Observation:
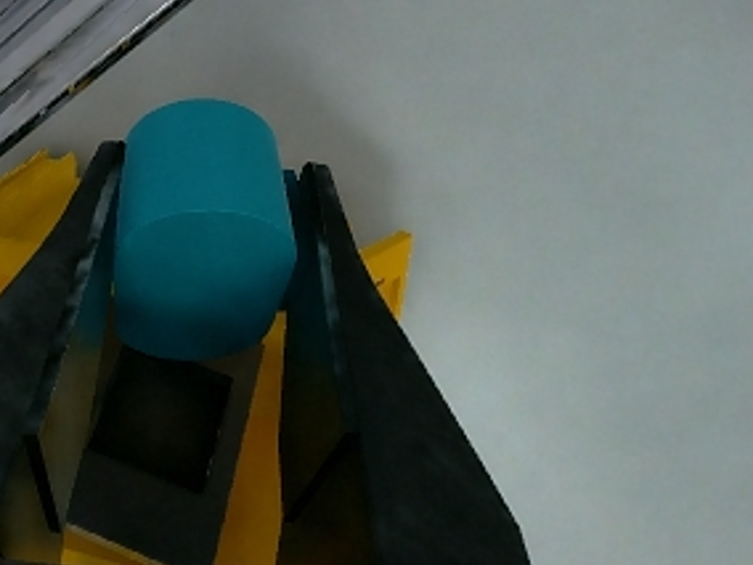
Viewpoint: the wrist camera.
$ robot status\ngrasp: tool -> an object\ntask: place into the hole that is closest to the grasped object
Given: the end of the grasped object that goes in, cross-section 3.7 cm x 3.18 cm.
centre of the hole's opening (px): x=161, y=410
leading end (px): x=186, y=303
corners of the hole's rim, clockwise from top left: x=126, y=337, x=233, y=377, x=202, y=495, x=81, y=446
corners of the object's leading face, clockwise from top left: x=160, y=252, x=210, y=254, x=216, y=361, x=158, y=360
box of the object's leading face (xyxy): [158, 252, 216, 361]
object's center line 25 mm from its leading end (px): x=194, y=253
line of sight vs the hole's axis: 15 deg
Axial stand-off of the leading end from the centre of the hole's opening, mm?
Can't tell exactly at this size: probably 59 to 84 mm. A closer look would settle it.
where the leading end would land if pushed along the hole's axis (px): x=174, y=380
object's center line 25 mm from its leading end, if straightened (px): x=192, y=259
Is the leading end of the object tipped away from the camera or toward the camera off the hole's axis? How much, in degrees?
4 deg toward
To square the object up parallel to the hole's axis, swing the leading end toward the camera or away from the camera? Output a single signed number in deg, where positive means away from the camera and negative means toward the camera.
4
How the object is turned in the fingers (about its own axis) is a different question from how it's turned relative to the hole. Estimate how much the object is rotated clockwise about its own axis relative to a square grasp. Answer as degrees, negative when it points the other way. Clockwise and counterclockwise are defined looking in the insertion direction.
-6
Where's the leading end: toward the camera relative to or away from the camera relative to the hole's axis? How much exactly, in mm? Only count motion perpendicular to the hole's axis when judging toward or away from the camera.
10.0 mm away
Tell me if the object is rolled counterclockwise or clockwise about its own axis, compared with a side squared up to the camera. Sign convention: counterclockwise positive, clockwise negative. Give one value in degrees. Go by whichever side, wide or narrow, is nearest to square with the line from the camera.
10
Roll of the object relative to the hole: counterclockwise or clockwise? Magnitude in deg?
19 deg counterclockwise
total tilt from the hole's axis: 4 deg
